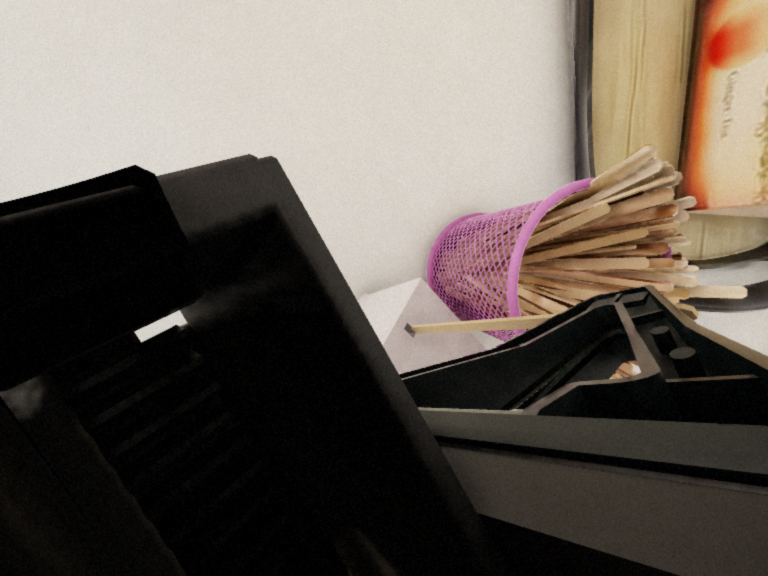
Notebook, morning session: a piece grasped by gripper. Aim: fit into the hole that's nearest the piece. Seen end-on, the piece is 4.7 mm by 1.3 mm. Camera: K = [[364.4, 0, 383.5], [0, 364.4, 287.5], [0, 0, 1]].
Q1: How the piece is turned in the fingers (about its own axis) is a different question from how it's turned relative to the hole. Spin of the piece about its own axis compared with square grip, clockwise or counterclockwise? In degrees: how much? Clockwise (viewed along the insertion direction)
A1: Unclear from this view: somewhere between 5.0° clockwise and 27.0° counterclockwise. I'd look again from closer, or from another side.

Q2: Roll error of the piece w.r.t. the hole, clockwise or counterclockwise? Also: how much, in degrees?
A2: Hard to tell from this view: probably between 8.0° clockwise and 25.0° counterclockwise. A closer look or another angle would help.

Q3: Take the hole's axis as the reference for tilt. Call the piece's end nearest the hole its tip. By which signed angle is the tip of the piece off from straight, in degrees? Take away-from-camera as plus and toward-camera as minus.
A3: +10.7°

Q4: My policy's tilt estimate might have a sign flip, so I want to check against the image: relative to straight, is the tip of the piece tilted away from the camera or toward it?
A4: The tip is tilted away from the camera.

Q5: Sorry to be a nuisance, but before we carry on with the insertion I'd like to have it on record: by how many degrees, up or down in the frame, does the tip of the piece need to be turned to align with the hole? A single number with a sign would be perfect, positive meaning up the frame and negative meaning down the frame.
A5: -3.3°

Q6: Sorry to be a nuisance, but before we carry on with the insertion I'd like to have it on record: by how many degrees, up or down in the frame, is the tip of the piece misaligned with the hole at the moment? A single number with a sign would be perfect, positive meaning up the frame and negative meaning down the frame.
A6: +3.3°

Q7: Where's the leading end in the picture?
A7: (414, 329)

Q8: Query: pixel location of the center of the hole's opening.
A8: (410, 330)

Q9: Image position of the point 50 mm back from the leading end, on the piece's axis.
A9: (490, 324)

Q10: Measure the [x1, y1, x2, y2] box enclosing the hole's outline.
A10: [404, 322, 416, 338]

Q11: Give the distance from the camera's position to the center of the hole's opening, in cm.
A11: 17.8 cm

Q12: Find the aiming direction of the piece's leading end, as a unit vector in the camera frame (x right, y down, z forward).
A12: [-0.46, 0.13, 0.88]

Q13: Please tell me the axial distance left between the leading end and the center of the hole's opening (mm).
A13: 5.6 mm

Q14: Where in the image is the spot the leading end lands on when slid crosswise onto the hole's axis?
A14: (418, 329)

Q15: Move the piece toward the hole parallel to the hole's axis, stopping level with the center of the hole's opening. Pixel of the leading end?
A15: (406, 330)
